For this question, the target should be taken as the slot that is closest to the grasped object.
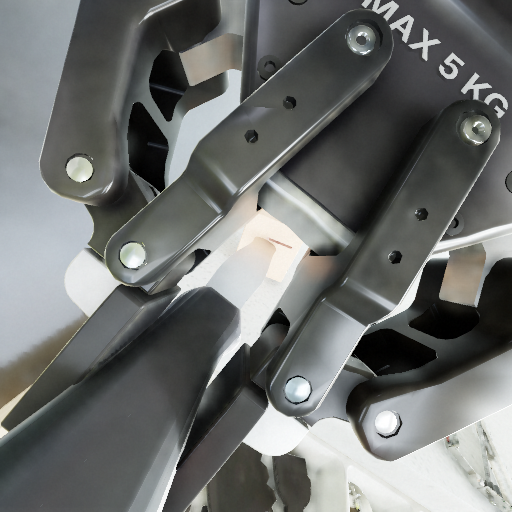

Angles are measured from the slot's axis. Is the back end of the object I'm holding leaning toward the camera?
Yes.

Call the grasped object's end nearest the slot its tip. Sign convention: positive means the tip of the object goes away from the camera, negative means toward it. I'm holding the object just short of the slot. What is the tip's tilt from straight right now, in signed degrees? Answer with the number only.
14

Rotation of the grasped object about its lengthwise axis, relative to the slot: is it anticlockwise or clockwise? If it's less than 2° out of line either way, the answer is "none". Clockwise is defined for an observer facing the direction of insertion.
clockwise

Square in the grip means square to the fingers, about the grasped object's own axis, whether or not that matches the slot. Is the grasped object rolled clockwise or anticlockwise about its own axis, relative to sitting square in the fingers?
anticlockwise

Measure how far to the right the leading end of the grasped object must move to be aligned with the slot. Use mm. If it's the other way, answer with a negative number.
15.6

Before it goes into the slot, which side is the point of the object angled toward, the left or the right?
It's angled toward the right.

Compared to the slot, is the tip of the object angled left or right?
Right.
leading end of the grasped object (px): (267, 241)
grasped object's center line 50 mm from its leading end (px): (261, 250)
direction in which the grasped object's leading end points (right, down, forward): [0.19, -0.26, 0.95]
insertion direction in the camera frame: [0.17, -0.50, 0.85]
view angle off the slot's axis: 26°

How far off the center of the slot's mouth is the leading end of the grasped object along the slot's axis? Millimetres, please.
Can't tell exactly at this size: probably 0 to 19 mm. A closer look would help.
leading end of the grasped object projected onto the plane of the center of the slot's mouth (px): (267, 240)
